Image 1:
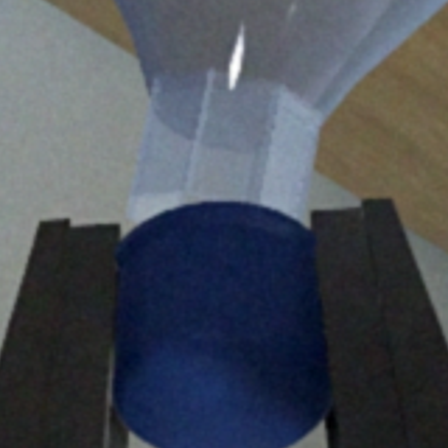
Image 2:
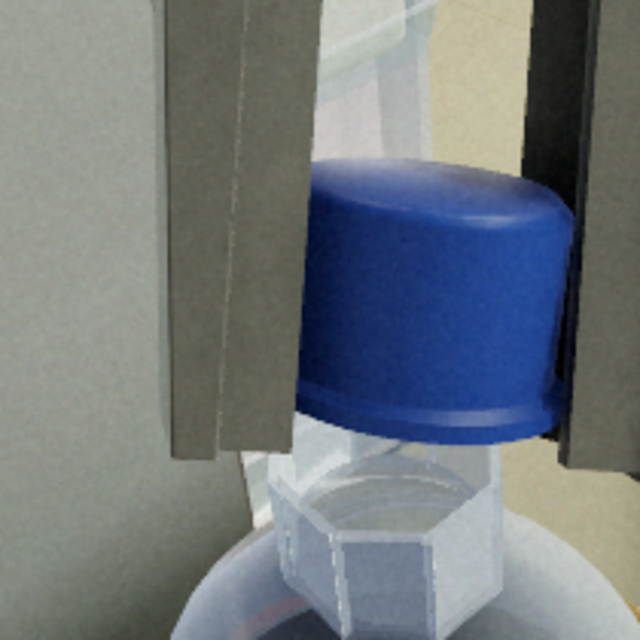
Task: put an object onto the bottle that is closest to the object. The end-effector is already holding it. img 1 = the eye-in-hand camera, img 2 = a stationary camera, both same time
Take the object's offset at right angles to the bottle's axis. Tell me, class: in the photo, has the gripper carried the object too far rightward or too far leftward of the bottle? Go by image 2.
It has carried it too far rightward.
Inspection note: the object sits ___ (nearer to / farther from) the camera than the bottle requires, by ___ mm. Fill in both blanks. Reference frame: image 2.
Farther from, 1.0 mm
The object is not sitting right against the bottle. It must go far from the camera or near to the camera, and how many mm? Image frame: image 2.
Near to the camera, by 1.0 mm.
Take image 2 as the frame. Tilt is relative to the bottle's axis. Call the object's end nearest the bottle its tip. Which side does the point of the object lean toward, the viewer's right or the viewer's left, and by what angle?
The viewer's left, 10°
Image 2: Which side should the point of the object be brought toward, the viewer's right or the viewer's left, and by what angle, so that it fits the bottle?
The viewer's right, 10°
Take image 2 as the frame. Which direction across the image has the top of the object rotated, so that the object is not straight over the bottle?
Right
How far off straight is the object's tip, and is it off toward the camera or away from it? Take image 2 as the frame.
29°, toward the camera
